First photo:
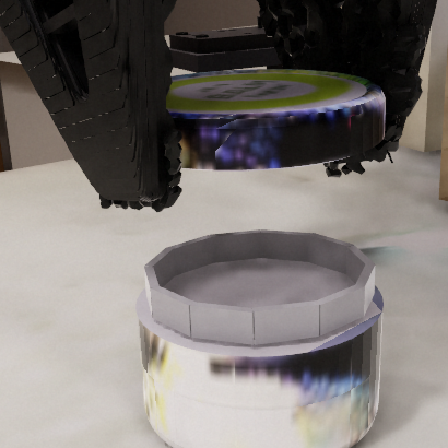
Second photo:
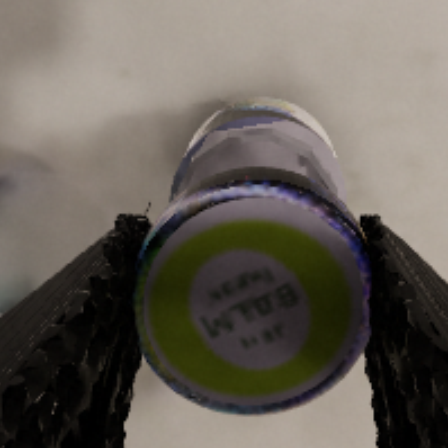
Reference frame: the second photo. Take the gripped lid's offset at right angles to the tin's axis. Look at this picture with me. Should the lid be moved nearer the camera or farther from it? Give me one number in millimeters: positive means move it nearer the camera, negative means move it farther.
+2.5 mm
